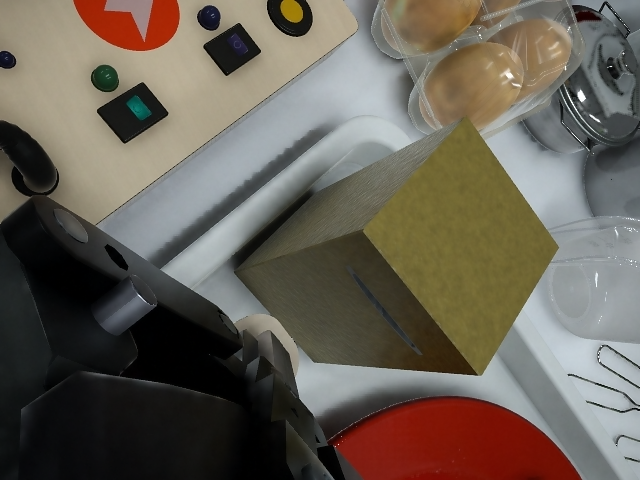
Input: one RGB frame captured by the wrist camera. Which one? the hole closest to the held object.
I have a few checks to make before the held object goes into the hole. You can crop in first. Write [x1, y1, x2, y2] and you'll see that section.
[170, 180, 470, 480]
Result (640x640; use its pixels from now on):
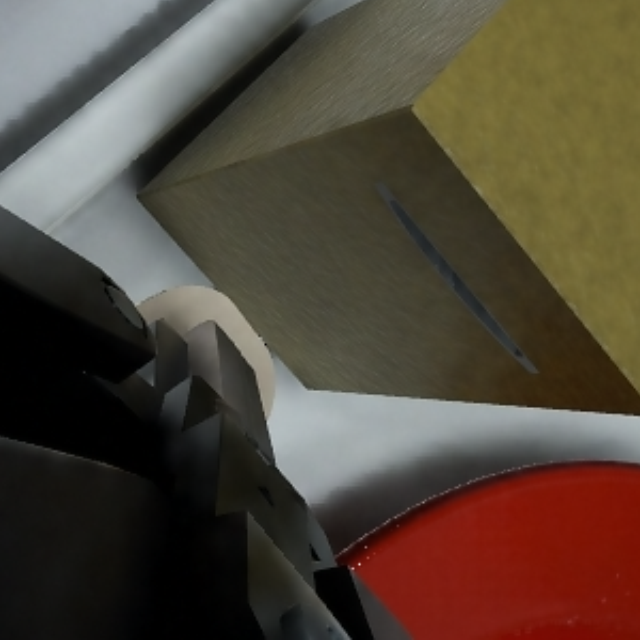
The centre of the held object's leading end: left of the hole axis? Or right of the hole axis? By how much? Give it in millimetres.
20 mm left
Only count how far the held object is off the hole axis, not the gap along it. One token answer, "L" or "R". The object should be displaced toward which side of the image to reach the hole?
R
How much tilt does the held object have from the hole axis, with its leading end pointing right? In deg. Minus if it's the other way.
3
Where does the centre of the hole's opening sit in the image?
(454, 280)
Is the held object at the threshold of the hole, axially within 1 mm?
no
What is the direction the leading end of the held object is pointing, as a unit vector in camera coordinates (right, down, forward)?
[0.63, -0.57, 0.53]
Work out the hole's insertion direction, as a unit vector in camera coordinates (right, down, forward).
[0.61, -0.64, 0.47]
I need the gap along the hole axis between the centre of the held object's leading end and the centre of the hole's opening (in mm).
19
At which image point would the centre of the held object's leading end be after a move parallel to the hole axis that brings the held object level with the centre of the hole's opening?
(320, 241)
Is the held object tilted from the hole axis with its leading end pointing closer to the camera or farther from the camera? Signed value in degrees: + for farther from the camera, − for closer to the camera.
4
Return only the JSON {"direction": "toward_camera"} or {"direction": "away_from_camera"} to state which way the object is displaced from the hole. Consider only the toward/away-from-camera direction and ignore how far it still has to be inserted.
{"direction": "away_from_camera"}
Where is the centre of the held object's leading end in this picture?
(247, 324)
